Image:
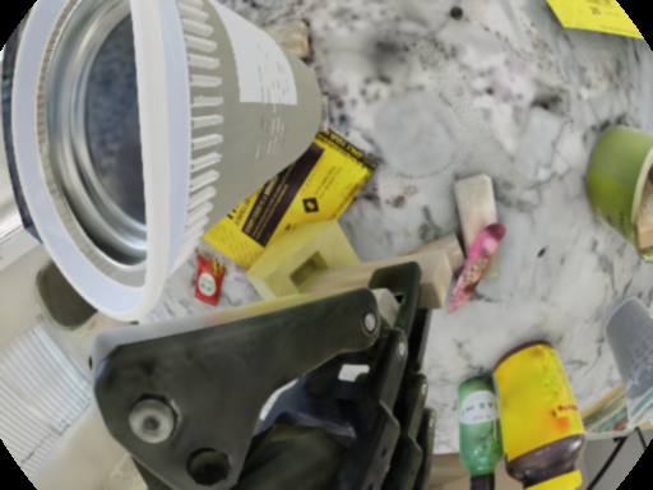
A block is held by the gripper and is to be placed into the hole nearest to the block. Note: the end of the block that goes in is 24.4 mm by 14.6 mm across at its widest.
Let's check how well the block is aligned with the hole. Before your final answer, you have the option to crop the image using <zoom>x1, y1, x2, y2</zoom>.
<zoom>260, 200, 490, 430</zoom>
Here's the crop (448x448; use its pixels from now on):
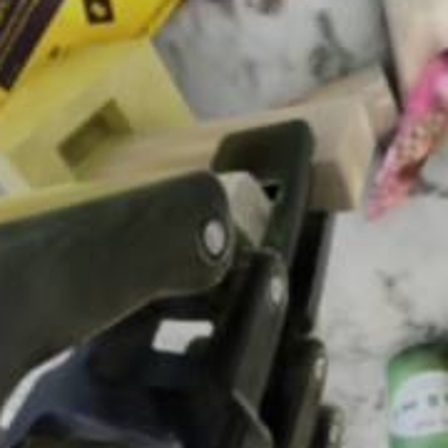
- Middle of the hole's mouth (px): [97, 141]
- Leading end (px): [117, 175]
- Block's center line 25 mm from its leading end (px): [180, 170]
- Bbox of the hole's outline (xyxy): [53, 96, 136, 186]
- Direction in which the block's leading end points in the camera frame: [-0.71, 0.18, 0.68]
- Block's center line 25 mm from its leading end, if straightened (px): [167, 187]
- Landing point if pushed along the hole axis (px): [108, 173]
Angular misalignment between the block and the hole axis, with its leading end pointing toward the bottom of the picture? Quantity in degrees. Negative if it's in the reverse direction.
+12
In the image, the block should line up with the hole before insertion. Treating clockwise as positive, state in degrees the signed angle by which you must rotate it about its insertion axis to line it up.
-3°
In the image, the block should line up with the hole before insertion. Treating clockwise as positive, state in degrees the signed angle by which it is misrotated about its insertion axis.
+3°
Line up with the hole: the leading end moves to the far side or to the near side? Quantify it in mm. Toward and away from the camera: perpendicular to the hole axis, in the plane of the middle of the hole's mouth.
6.3 mm to the near side
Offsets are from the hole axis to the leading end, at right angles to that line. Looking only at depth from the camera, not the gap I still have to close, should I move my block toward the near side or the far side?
Toward the near side.
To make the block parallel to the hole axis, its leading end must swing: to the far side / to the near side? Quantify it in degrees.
10° to the far side
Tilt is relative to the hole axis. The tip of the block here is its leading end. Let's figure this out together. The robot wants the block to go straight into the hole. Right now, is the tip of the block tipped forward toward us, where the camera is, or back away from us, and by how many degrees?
Forward toward us, 10 degrees.
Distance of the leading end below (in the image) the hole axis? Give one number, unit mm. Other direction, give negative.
+9.3
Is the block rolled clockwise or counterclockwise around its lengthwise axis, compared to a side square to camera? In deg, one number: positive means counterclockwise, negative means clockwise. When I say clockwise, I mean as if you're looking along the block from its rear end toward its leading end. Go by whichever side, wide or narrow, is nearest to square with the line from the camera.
+35
